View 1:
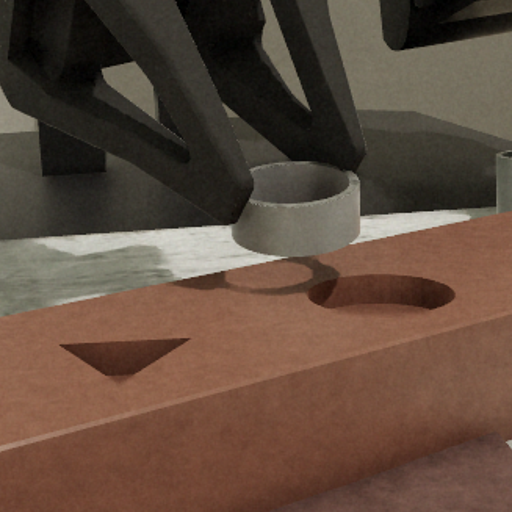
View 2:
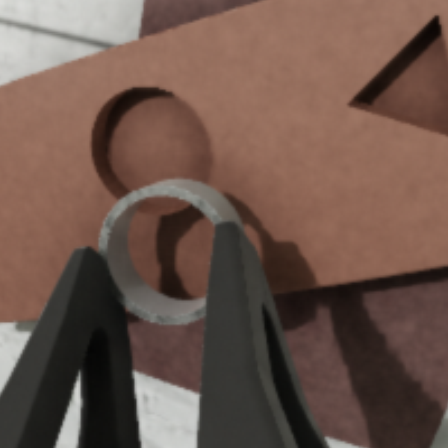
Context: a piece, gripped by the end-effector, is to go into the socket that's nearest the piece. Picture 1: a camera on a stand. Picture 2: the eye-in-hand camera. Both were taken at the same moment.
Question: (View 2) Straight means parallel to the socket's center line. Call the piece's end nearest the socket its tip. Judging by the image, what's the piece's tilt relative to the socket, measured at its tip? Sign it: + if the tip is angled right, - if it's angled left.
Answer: -3°
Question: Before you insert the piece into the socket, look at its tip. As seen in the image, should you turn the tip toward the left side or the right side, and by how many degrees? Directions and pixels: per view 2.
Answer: The right side, 3 degrees
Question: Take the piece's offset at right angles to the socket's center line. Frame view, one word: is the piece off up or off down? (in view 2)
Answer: down
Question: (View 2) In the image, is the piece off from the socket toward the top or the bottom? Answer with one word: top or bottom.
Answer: bottom
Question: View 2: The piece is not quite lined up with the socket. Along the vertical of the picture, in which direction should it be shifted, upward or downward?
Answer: Upward
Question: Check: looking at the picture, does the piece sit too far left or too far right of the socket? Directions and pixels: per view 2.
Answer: Too far right
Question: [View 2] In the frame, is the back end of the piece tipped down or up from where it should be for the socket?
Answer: up
